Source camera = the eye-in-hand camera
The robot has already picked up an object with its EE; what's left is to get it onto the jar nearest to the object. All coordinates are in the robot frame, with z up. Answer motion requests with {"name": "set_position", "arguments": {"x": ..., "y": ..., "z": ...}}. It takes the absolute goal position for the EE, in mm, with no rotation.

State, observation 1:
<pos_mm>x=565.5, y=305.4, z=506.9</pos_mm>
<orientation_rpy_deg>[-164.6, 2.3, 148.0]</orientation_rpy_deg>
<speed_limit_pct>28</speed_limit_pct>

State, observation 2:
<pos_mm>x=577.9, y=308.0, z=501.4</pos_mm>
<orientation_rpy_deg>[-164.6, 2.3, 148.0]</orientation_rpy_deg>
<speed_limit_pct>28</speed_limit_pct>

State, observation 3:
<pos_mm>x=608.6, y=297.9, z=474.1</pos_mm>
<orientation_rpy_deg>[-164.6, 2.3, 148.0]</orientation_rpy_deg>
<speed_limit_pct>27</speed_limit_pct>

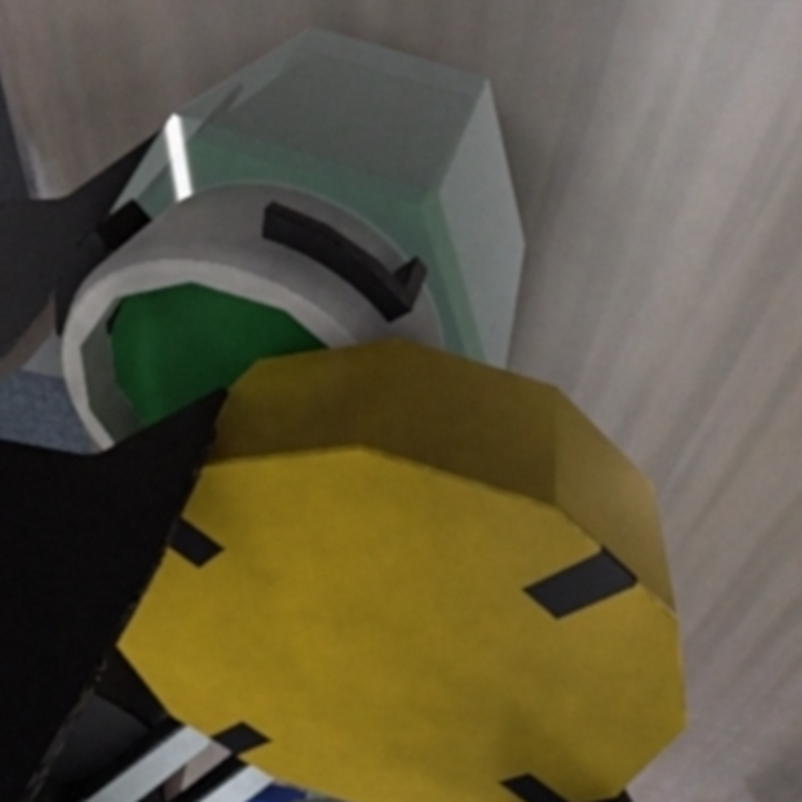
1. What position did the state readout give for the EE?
x=608.6, y=297.9, z=474.1
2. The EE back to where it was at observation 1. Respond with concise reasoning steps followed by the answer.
Now at x=608.6, y=297.9, z=474.1
Move by x=-43.1, y=7.5, z=32.8
x: 608.6 - 43.1 = 565.5
y: 297.9 + 7.5 = 305.4
z: 474.1 + 32.8 = 506.9
Answer: {"name": "set_position", "arguments": {"x": 565.5, "y": 305.4, "z": 506.9}}
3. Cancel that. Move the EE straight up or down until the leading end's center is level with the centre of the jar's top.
{"name": "set_position", "arguments": {"x": 608.6, "y": 297.9, "z": 471.7}}
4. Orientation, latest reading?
[-164.6, 2.3, 148.0]
